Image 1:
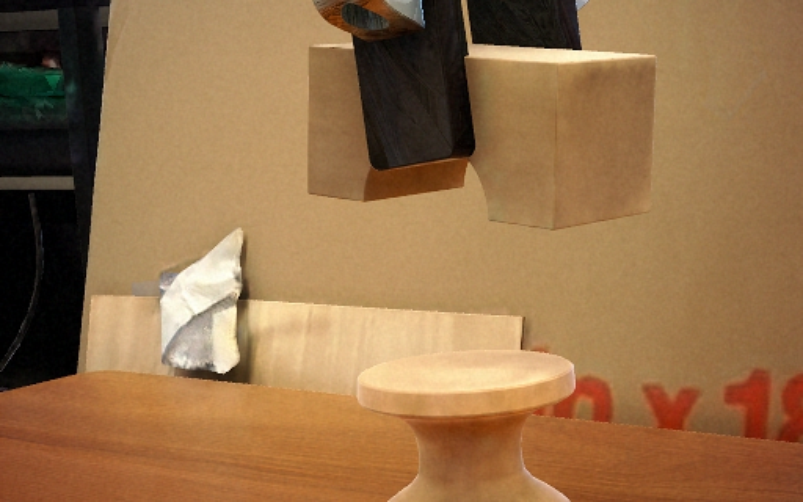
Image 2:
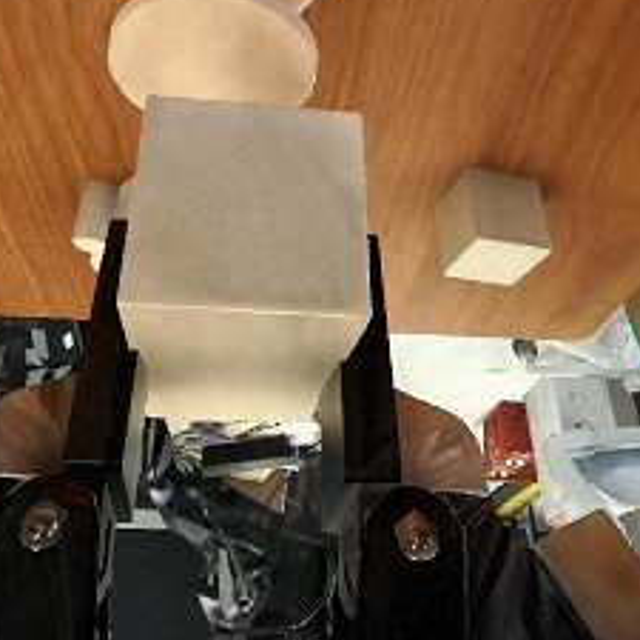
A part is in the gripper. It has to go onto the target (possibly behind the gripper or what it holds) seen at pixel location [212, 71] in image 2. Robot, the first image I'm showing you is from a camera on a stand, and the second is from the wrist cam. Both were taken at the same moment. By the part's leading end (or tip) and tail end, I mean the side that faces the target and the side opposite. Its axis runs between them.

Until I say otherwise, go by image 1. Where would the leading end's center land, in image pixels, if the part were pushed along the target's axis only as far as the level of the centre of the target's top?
[484, 360]
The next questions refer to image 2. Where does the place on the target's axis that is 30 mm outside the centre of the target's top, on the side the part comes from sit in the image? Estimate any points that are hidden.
[196, 204]
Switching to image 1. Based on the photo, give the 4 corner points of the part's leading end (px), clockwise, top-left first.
[306, 194], [407, 179], [651, 212], [554, 231]
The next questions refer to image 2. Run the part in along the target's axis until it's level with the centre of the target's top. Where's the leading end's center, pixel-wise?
[254, 68]
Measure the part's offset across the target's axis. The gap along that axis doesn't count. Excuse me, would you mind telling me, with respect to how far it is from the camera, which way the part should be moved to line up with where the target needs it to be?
Farther from the camera
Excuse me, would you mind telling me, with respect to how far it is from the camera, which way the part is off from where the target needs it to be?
Too near the camera
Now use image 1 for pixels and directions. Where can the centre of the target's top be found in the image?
[464, 369]
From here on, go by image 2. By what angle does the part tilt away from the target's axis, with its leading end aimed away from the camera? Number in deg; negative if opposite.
-5
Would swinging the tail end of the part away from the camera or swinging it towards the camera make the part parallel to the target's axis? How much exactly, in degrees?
Towards, 5°
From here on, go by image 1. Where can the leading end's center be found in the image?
[474, 203]
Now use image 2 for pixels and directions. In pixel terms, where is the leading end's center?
[244, 203]
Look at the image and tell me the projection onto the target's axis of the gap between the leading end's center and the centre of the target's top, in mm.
30.3 mm
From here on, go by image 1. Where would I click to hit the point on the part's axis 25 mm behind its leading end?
[476, 70]
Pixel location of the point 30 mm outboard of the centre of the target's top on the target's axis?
[454, 209]
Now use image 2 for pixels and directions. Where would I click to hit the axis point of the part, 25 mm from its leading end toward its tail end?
[233, 353]
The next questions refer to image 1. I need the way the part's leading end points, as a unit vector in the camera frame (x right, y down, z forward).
[-0.01, 0.98, 0.18]
